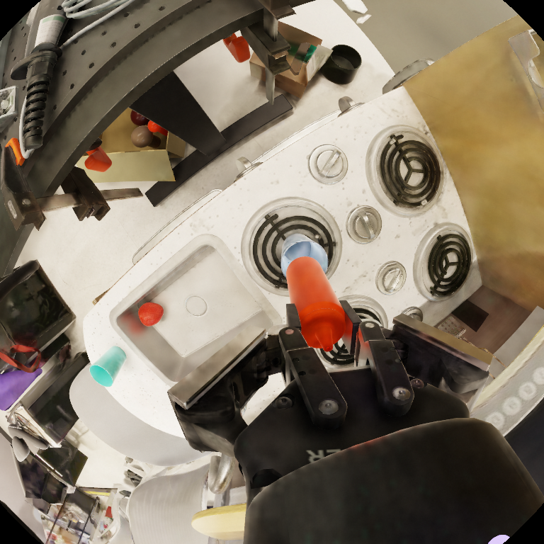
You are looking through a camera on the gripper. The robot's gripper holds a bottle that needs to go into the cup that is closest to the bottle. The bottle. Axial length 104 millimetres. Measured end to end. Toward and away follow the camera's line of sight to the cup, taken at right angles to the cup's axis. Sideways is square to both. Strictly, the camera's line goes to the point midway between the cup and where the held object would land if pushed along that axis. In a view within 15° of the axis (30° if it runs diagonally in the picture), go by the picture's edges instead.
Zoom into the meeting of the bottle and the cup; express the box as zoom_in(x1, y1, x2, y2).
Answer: zoom_in(270, 210, 440, 380)
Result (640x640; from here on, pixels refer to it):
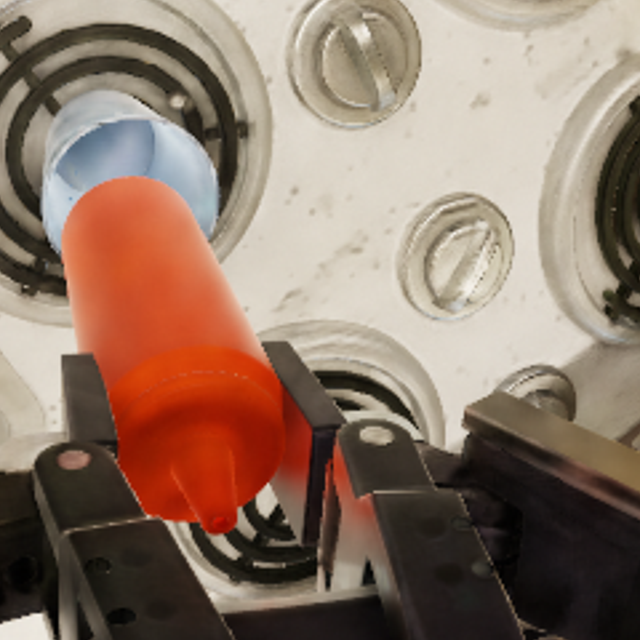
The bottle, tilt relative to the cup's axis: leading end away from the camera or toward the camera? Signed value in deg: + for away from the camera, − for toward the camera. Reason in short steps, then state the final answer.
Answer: If it were straight, the bottle would be seen about 21° from end-on
It's seen about 25° from end-on
Its rear end leans 25 - 21 = 4° away from the camera, so its leading end points toward the camera
=> -4
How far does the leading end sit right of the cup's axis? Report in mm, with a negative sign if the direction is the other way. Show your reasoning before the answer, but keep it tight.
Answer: Leading end at (128, 238), cup at (131, 204)
Gap along the axis ≈ 21.5 mm
Pushed straight in, it lands at (115, 212)
Its miss has a component of 18.3 px left
Scale that way ≈ 3.76 px/mm
Offset = 18.3 / 3.76 = 4.9 mm
=> -4.9
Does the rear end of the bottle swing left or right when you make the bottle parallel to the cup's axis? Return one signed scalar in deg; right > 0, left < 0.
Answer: 4
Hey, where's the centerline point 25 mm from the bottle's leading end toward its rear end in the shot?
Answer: (143, 283)
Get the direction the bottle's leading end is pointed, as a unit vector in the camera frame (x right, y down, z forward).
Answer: [-0.02, -0.40, 0.92]
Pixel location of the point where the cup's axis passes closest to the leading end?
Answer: (146, 228)
